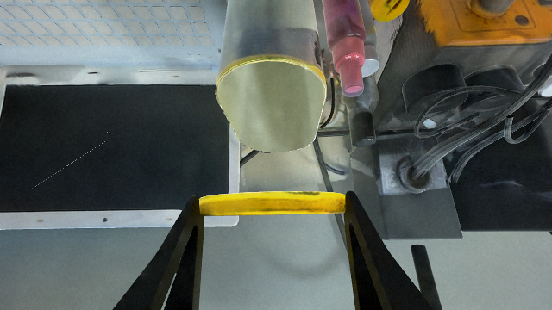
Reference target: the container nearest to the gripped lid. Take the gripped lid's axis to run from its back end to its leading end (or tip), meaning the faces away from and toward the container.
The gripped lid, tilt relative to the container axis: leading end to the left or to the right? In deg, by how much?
0 deg

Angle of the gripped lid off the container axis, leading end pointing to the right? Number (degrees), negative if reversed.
0

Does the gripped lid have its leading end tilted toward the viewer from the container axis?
Yes

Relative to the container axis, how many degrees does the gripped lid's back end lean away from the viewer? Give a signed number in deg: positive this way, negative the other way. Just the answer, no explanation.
4

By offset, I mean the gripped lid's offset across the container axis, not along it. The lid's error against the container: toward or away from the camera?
Toward

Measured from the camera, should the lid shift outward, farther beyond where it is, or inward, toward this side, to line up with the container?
Outward

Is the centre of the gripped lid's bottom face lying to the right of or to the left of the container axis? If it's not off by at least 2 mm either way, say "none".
none

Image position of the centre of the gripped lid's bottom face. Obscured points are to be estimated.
(276, 200)

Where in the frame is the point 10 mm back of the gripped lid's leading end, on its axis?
(276, 213)

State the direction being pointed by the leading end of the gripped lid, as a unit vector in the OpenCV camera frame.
[-0.02, -0.97, 0.26]

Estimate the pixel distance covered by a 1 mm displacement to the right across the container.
1.1

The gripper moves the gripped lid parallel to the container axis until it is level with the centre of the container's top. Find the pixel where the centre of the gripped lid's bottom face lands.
(275, 120)
